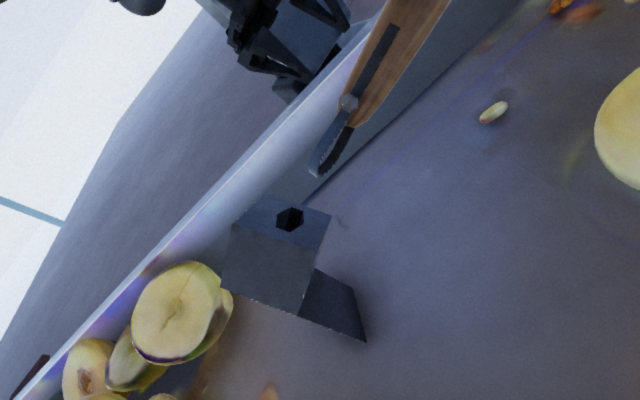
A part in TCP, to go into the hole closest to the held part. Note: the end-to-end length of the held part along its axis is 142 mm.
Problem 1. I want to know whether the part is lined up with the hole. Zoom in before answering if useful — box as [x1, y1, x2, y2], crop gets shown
[110, 0, 480, 370]
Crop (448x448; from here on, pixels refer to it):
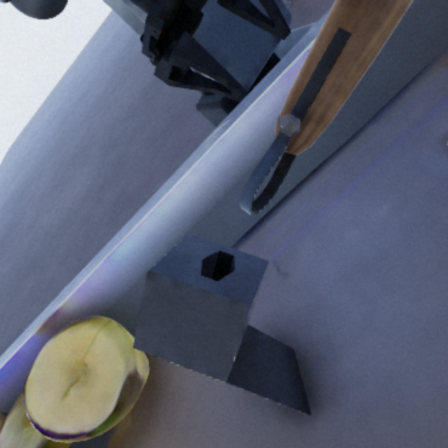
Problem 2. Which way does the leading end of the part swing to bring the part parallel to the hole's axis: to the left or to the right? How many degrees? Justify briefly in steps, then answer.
Leading end at [248, 212]
50 mm back along its center line: [333, 67]
If it were straight, that would be at [295, 47]
The difference has a component of 43.6 px to the right
At about 3.52 px/mm, that's 43.6 / 3.52 = 12.4 mm
Its tail end leans asin(12.4 / 50) = 14° that way, so its leading end points to the left
=> right, 14°
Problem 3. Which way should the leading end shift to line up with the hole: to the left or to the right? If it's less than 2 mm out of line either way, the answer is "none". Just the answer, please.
left
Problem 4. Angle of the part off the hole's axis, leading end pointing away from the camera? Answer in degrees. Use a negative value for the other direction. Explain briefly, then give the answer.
If it were straight, the part would be seen about 71° from end-on
It's seen about 77° from end-on
Its tail end leans 77 - 71 = 6° further from the camera, so its leading end points nearer to the camera
=> -6
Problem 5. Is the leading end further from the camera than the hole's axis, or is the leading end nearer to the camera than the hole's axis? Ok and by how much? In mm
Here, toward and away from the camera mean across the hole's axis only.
nearer, 8.4 mm
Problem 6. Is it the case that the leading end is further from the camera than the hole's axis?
no
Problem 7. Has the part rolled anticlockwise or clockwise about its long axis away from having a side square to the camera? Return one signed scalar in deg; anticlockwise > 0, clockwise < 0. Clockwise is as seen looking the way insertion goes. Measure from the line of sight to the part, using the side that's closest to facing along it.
-19
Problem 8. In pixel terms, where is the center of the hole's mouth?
[218, 264]
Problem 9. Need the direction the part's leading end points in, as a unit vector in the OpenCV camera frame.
[-0.50, 0.82, 0.28]
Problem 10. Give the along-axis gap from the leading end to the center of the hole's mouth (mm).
25.7 mm
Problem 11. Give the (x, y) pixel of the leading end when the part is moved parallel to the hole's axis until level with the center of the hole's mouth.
[228, 279]
